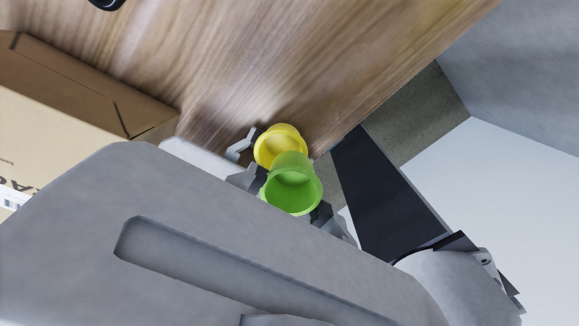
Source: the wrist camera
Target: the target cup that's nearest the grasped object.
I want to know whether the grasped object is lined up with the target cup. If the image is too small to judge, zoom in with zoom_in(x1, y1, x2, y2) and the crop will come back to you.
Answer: zoom_in(260, 90, 370, 200)
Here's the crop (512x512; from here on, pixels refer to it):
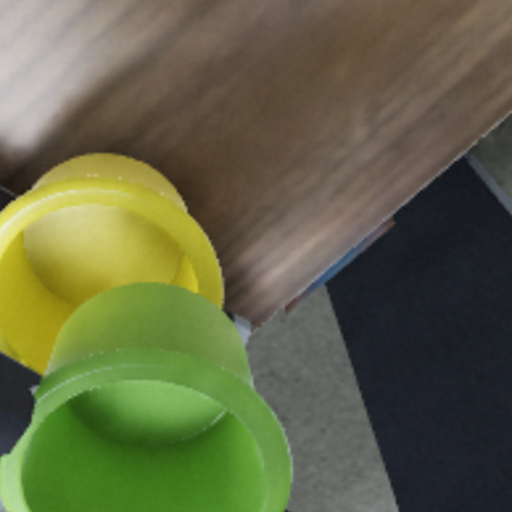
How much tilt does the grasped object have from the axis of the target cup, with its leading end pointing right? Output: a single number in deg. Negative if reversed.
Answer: 1.0
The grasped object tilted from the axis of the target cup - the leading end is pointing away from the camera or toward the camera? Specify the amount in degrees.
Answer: 1.1° toward
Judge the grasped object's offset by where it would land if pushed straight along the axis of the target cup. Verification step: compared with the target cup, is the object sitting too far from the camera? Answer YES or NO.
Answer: YES
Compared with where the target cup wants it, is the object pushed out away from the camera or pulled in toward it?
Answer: Pushed out
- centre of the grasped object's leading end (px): (149, 368)
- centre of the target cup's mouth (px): (95, 301)
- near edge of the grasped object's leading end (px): (158, 281)
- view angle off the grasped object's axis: 32.0°
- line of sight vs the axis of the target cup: 27.3°
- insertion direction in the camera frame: [0.02, -0.49, 0.87]
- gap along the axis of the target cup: 17.9 mm
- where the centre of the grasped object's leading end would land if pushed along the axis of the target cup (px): (150, 326)
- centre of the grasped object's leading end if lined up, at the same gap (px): (90, 342)
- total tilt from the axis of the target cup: 1.5°
